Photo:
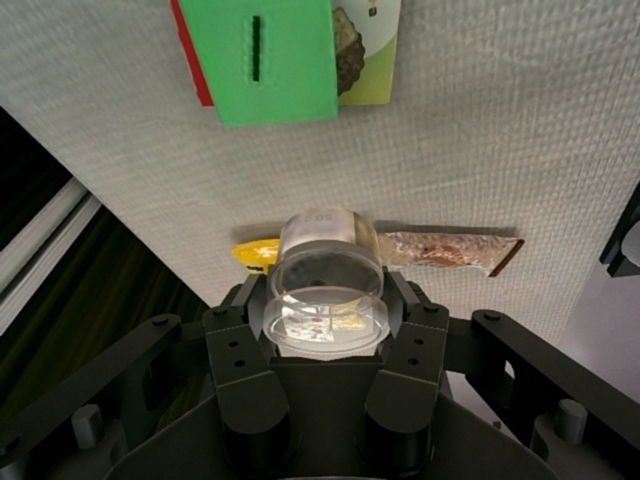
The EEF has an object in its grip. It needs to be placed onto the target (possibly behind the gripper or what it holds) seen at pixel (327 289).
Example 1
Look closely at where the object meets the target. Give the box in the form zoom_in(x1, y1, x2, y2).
zoom_in(170, 190, 370, 390)
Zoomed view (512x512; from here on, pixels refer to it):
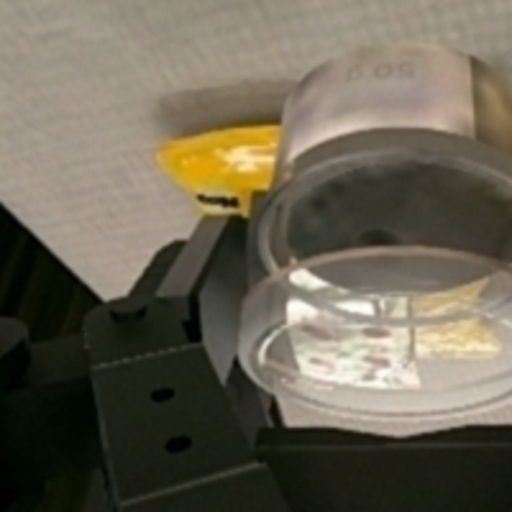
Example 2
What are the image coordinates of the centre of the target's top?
(403, 253)
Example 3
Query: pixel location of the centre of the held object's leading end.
(399, 328)
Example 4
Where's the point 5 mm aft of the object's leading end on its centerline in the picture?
(400, 352)
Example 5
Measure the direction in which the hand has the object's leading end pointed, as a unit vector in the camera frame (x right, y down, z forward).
[0.01, -0.78, 0.63]
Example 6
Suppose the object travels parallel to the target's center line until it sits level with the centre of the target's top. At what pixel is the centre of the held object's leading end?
(400, 271)
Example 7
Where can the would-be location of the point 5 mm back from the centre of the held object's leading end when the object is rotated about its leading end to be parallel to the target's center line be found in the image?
(399, 351)
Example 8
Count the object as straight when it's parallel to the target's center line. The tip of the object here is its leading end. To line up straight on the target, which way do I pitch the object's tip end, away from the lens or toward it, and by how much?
Away from the lens, 5°
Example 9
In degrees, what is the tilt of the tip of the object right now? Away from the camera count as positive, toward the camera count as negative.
-5°
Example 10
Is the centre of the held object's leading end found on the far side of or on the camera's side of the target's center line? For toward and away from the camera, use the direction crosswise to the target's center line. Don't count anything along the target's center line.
Far side
